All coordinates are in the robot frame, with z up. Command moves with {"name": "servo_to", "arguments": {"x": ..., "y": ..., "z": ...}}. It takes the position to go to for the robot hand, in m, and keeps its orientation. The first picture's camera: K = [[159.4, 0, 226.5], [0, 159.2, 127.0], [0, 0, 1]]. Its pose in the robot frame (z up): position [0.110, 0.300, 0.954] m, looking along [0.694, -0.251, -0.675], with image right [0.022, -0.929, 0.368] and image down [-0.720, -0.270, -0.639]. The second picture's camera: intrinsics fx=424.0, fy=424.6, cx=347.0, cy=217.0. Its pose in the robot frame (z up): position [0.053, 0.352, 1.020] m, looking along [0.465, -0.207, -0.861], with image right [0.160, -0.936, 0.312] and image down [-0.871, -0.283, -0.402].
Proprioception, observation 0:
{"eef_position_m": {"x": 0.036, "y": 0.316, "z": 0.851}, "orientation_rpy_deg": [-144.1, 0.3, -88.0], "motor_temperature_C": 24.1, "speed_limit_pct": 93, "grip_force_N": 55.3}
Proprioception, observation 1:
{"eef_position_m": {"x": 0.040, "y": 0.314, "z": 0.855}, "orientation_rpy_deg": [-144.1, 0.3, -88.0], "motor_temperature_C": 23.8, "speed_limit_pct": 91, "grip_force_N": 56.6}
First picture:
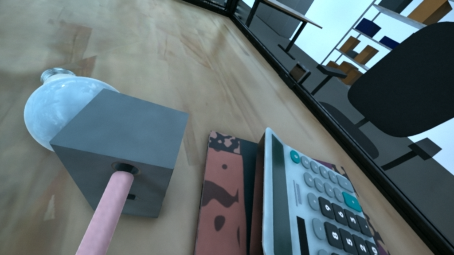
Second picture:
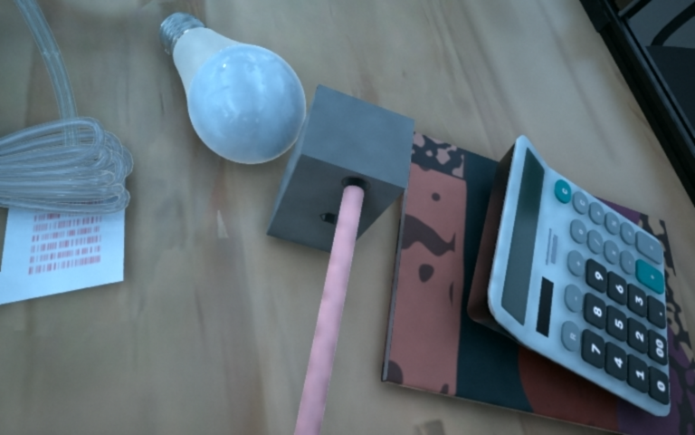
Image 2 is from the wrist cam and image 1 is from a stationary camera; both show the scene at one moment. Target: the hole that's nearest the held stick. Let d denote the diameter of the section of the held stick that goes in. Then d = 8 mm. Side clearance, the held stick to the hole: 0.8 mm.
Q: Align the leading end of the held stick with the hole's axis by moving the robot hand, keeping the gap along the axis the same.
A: {"name": "servo_to", "arguments": {"x": 0.040, "y": 0.314, "z": 0.855}}
